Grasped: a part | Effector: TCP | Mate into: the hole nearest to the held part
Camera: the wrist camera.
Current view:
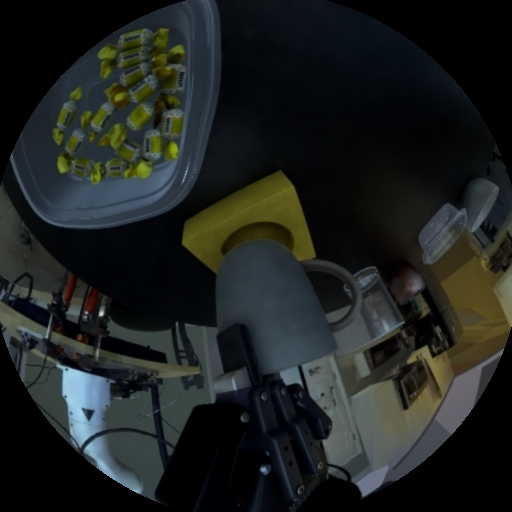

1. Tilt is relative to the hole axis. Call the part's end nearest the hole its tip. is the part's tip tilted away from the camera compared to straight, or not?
no
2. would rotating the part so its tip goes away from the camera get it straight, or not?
yes
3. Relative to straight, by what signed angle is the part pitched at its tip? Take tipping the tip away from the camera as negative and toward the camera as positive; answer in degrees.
+3°
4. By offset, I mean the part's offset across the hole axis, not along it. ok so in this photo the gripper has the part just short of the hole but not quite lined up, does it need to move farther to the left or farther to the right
farther to the right
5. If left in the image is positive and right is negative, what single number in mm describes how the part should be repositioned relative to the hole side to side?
-7 mm
